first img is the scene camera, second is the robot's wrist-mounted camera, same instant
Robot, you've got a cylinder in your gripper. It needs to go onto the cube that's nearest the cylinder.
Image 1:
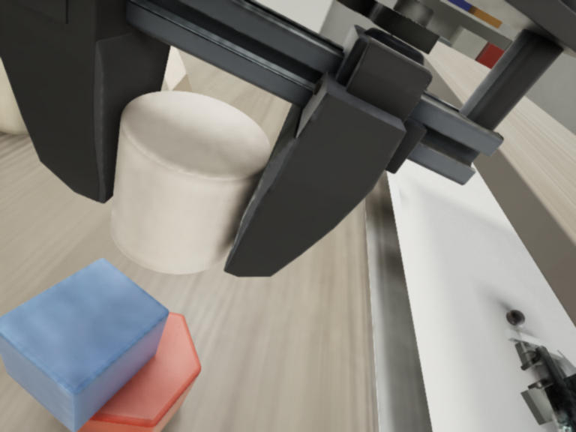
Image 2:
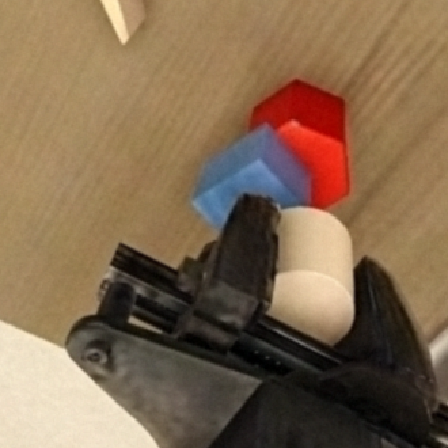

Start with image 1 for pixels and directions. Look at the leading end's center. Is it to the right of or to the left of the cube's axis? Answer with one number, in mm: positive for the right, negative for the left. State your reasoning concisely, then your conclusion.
Leading end at (176, 226), cube at (89, 315)
Gap along the axis ≈ 28.5 mm
Pushed straight on, it lands at (160, 288)
Its miss has a component of 65.6 px to the right
Scale that way ≈ 3.84 px/mm
Offset = 65.6 / 3.84 = 17.1 mm
Final answer: 17.1

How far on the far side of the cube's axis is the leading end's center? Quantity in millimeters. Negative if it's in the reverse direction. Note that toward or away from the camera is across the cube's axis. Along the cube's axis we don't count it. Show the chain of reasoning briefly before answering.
Image 1: leading end at (176, 226), cube at (89, 315)
Image 2: leading end at (301, 247), cube at (249, 210)
Let g be the gap along the axis, d the offset away from image 1's camera, and s the offset to the right in image 1
s ≈ 17.1 mm
In image 1 it looks 19.6 mm out along the axis: 0.49 g + 0.86 d - 0.14 s = 19.6
In image 2 it looks 8.0 mm out along the axis: 0.55 g - 0.84 d + 0.01 s = 8.0
Solving: g = 28.5 mm, d = 9.3 mm
Final answer: 9.3

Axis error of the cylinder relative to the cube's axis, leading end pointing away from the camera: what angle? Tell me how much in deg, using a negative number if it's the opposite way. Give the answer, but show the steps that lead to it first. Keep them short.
Leading end at (176, 226)
20 mm back along its center line: (193, 165)
If it were straight, that would be at (193, 164)
The difference has a component of 0.9 px nearer to the camera
At about 2.79 px/mm, that's 0.9 / 2.79 = 0.3 mm
Its tail end leans asin(0.3 / 20) = 1° that way, so its leading end points further from the camera
Final answer: 1

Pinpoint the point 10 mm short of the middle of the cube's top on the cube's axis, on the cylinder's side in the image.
(90, 295)

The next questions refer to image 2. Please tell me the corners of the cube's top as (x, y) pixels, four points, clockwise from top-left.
(188, 203), (259, 157), (310, 217), (240, 258)

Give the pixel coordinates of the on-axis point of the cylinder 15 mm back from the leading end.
(299, 279)

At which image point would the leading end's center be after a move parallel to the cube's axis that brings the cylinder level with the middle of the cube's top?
(304, 197)
